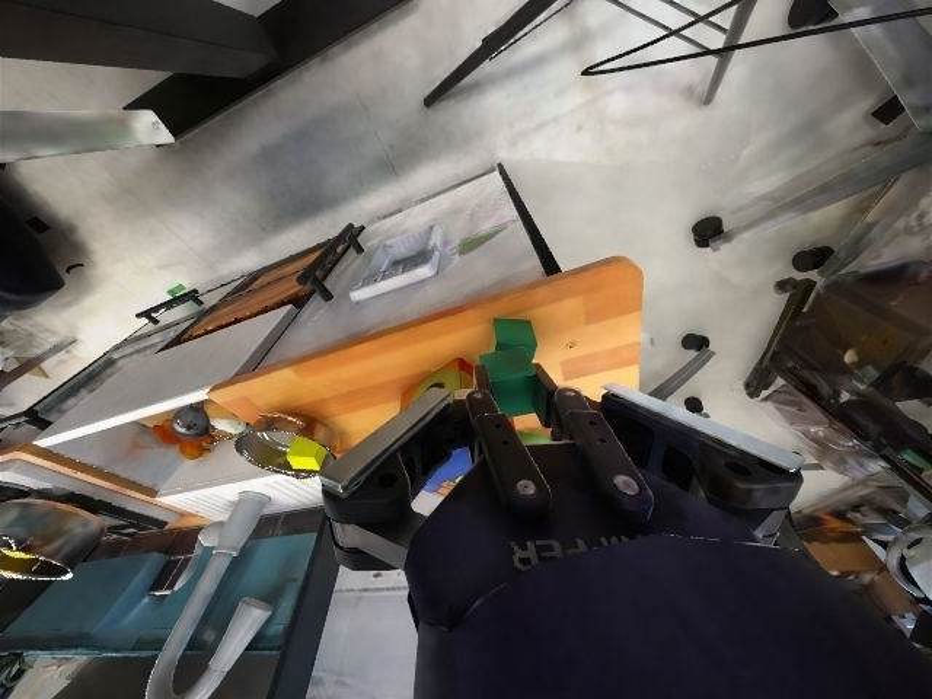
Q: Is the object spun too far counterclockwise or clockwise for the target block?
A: Counterclockwise
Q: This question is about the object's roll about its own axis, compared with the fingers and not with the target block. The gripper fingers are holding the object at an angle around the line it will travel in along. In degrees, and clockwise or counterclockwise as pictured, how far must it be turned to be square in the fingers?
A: 8.8 degrees, clockwise
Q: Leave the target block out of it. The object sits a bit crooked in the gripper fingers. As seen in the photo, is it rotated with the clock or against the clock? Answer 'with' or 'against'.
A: against
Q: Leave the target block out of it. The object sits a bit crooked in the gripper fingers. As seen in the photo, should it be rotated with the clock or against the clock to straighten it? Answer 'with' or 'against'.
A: with
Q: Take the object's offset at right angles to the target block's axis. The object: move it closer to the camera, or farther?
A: Farther
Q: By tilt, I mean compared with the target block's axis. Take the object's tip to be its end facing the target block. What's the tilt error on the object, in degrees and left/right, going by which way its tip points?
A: 6.4° left
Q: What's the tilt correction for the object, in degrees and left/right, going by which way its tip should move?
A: 6.4° right
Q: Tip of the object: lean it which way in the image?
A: Right
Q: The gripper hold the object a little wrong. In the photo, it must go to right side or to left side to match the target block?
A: Right side
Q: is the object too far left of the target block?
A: yes
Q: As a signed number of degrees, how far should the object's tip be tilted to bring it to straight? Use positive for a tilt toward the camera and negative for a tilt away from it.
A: +9.8°
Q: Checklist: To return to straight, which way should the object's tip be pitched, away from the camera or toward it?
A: The tip should be pitched 9.8° toward the camera.
